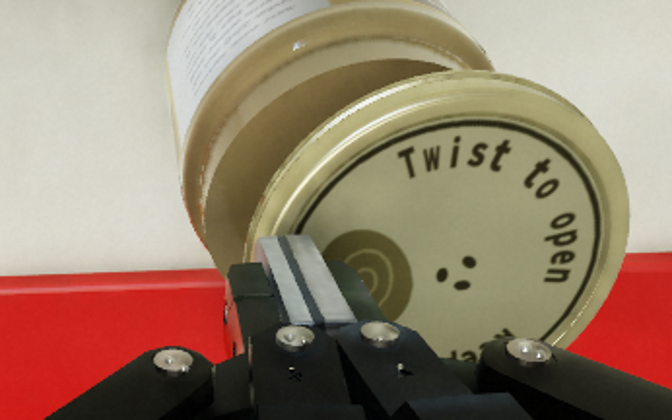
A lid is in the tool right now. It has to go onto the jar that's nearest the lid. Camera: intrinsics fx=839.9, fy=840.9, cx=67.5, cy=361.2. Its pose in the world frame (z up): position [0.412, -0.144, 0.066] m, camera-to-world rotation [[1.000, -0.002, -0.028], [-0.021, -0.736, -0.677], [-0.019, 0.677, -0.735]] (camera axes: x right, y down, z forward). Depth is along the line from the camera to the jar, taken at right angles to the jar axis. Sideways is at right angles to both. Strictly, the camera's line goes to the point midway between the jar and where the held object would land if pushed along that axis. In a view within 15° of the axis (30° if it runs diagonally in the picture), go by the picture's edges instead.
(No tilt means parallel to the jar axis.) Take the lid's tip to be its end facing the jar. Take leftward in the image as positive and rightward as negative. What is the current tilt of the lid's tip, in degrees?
5°
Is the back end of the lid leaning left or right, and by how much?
Right, 5°
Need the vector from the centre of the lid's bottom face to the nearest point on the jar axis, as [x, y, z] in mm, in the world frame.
[-9.9, 1.1, 0.0]
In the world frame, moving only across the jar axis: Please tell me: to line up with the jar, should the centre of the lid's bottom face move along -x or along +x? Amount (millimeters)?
9.9 mm -x
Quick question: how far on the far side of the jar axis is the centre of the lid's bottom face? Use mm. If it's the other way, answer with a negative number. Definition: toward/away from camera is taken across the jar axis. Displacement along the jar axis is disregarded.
+6.2
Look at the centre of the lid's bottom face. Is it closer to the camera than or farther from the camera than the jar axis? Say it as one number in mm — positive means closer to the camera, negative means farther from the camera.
-6.2
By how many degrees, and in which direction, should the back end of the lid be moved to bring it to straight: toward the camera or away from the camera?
8°, away from the camera
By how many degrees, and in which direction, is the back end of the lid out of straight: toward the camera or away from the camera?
8°, toward the camera
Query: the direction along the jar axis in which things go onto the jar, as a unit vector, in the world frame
[0.00, 0.00, -1.00]
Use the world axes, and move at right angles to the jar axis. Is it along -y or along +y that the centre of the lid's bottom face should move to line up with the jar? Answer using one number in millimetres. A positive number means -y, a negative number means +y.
-1.1
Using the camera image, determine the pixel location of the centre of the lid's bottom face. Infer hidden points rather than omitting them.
(422, 252)
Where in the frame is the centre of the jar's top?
(357, 207)
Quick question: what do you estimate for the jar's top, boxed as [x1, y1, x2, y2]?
[204, 59, 520, 323]
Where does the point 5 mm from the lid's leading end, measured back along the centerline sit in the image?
(431, 263)
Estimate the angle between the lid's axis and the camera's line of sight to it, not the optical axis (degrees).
33
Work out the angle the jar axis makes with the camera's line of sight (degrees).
36
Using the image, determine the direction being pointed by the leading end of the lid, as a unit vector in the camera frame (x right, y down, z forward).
[0.02, -0.55, 0.84]
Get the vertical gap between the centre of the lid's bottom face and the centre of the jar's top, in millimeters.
15.4
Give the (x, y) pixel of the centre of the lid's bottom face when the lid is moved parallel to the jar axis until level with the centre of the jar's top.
(402, 211)
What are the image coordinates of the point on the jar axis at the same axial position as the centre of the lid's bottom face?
(375, 248)
